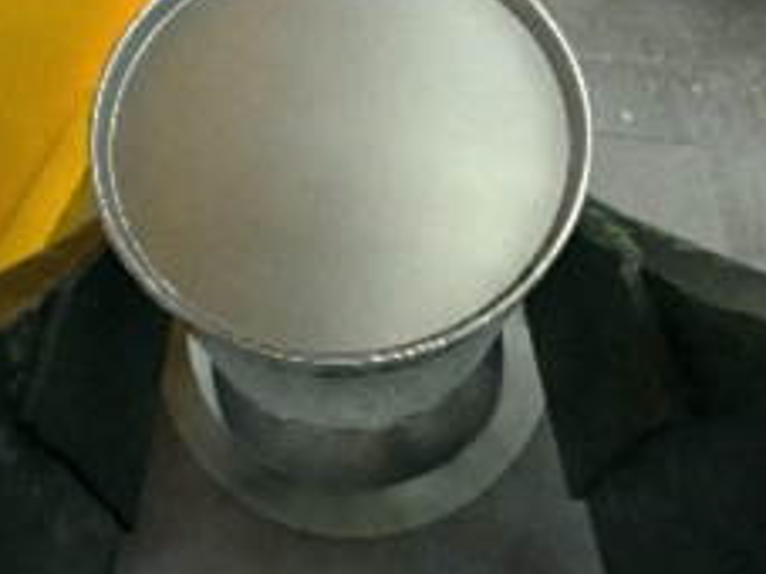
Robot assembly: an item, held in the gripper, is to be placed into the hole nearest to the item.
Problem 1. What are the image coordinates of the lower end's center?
(346, 257)
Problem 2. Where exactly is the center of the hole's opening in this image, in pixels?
(353, 299)
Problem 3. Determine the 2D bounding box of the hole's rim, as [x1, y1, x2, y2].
[187, 156, 521, 488]
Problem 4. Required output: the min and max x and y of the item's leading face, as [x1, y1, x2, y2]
[189, 120, 505, 432]
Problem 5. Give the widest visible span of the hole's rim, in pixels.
335 px
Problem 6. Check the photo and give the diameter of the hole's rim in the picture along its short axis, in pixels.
332 px
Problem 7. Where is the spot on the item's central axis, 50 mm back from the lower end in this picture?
(340, 151)
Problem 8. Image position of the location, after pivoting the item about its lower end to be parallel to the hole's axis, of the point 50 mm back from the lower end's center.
(335, 129)
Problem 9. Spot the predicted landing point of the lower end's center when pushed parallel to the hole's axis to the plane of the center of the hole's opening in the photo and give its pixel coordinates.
(347, 272)
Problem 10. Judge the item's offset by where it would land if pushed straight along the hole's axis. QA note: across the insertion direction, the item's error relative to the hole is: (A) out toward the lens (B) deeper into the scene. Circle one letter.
B
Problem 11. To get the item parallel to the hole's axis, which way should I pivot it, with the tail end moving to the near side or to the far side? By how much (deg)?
Far side, 4.5°
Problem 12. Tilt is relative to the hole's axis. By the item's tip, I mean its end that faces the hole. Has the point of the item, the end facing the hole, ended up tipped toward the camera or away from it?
Away from it
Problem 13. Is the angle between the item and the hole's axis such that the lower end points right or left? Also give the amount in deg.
Left, 0.6°
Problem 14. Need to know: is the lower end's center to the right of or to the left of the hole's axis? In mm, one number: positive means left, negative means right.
0.8
